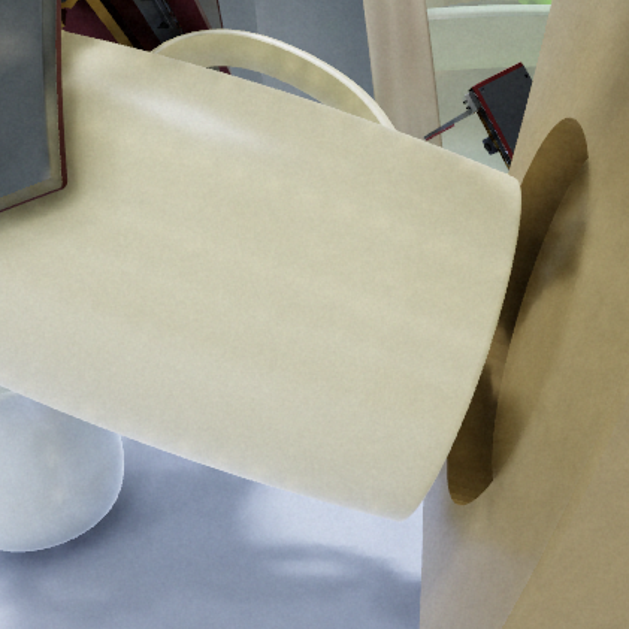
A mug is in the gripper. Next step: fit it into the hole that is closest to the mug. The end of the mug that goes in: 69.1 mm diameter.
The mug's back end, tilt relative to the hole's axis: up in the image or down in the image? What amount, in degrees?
Up, 2°
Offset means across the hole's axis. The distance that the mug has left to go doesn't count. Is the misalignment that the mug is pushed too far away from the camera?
Yes
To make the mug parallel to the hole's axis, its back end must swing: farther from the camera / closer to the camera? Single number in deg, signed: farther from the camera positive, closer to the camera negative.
-1
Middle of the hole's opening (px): [508, 309]
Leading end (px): [457, 350]
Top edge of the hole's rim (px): [553, 126]
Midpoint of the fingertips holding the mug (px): [115, 262]
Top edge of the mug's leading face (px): [510, 182]
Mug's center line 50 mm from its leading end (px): [214, 268]
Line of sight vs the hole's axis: 78°
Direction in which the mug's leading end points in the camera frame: [0.94, 0.32, -0.10]
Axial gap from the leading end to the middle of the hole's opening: 5.9 mm
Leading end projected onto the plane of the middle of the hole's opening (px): [486, 358]
